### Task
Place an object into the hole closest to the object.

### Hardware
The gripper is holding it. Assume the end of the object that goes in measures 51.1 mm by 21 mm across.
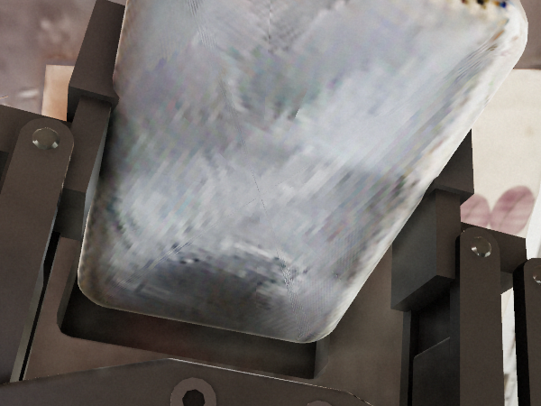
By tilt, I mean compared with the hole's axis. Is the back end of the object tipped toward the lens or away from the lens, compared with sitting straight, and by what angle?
Away from the lens, 12°
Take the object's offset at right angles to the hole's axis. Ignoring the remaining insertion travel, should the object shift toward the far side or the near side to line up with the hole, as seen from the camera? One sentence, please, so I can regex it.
It should shift toward the near side.
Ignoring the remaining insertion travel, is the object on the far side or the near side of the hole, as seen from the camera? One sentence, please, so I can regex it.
It is on the far side.
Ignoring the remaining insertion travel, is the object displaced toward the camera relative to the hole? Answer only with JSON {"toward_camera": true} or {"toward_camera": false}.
{"toward_camera": false}
